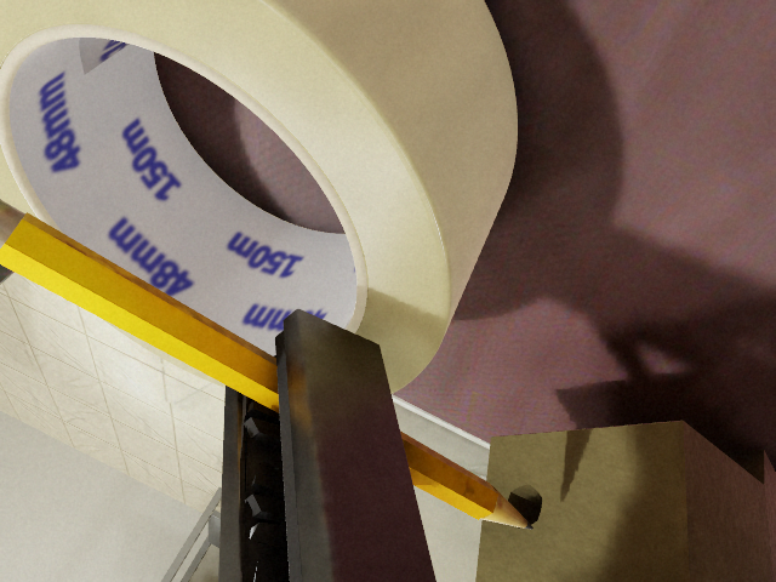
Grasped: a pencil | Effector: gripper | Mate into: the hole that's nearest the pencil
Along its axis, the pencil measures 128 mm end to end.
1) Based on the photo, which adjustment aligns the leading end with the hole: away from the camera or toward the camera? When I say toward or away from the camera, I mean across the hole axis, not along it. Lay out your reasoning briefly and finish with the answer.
Leading end at [532, 528], hole at [523, 506]
Gap along the axis ≈ 7.9 mm
Pushed straight in, it lands at [551, 536]
Its miss has a component of 36.1 px toward the camera
Scale that way ≈ 3.63 px/mm
Offset = 36.1 / 3.63 = 9.9 mm
Final answer: Away
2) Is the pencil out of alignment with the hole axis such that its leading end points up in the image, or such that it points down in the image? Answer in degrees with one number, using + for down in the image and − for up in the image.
4
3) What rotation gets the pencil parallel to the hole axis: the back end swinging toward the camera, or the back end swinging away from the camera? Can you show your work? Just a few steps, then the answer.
Leading end at [532, 528]
50 mm back along its center line: [371, 438]
If it were straight, that would be at [376, 460]
The difference has a component of 14.9 px away from the camera
At about 3.5 px/mm, that's 14.9 / 3.5 = 4.3 mm
Its back end leans asin(4.3 / 50) = 5° that way, so its leading end points toward the camera
Final answer: Toward
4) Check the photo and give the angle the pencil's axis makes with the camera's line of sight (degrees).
40°
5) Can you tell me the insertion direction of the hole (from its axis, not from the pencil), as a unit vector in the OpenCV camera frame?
[0.69, 0.46, 0.56]
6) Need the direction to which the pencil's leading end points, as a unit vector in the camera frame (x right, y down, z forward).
[0.71, 0.52, 0.48]
